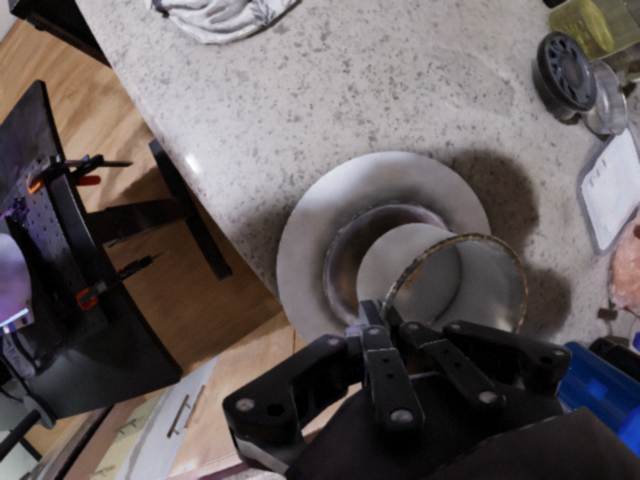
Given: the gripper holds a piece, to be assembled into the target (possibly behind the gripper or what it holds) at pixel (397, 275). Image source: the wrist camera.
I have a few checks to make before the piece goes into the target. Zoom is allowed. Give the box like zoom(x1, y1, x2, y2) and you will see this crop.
zoom(230, 160, 510, 440)
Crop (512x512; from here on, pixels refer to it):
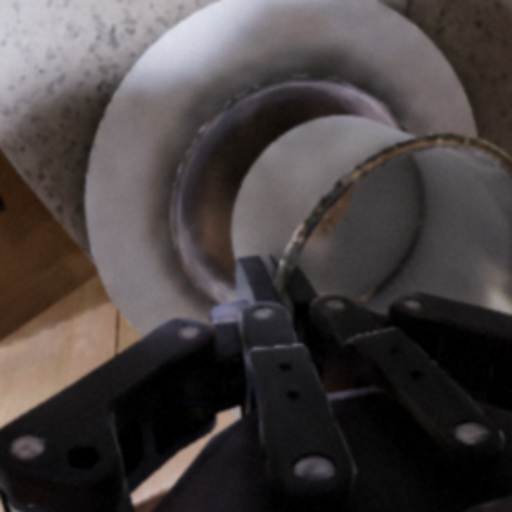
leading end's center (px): (333,220)
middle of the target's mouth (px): (305,211)
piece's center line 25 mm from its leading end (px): (356,239)
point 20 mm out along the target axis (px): (319,224)
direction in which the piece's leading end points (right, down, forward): [-0.07, -0.18, 0.98]
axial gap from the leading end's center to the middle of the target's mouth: 32.0 mm
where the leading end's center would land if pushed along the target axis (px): (310,200)
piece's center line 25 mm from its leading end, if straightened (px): (355,239)
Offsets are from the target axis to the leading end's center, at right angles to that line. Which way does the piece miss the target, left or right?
right
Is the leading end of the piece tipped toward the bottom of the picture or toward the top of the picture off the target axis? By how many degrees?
0.0 degrees
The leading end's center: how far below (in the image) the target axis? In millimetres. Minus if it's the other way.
-5.6
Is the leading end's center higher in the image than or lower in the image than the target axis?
higher
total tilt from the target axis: 1.0 degrees
